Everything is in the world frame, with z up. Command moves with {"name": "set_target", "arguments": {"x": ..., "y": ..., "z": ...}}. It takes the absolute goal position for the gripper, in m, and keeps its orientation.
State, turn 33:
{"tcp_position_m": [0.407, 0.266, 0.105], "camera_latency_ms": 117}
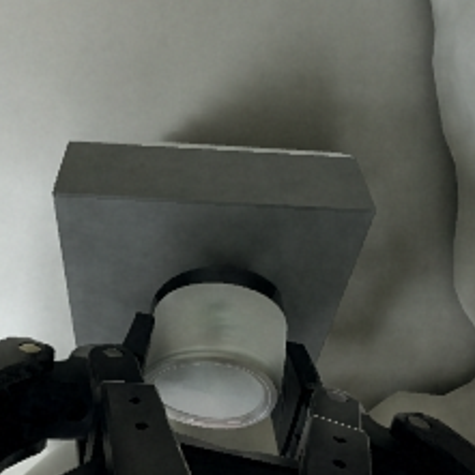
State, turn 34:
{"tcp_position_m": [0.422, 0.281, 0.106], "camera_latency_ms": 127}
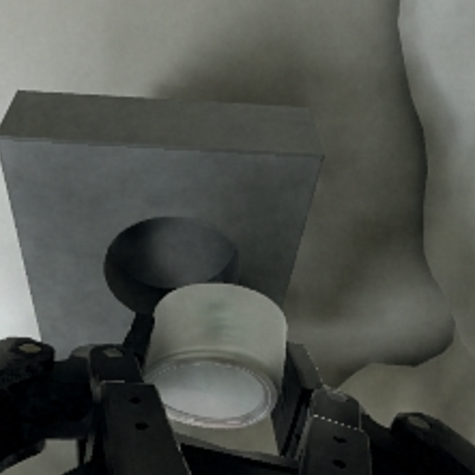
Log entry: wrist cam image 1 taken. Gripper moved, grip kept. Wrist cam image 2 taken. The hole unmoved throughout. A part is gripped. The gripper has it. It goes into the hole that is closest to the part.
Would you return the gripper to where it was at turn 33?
{"name": "set_target", "arguments": {"x": 0.407, "y": 0.266, "z": 0.105}}

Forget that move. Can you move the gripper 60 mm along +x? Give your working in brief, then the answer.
Now at [0.422, 0.281, 0.106]
Move by [0.060, 0.000, 0.000]
x: 0.422 + 0.060 = 0.482
y: 0.281 + 0.000 = 0.281
z: 0.106 + 0.000 = 0.106
Answer: {"name": "set_target", "arguments": {"x": 0.482, "y": 0.281, "z": 0.106}}
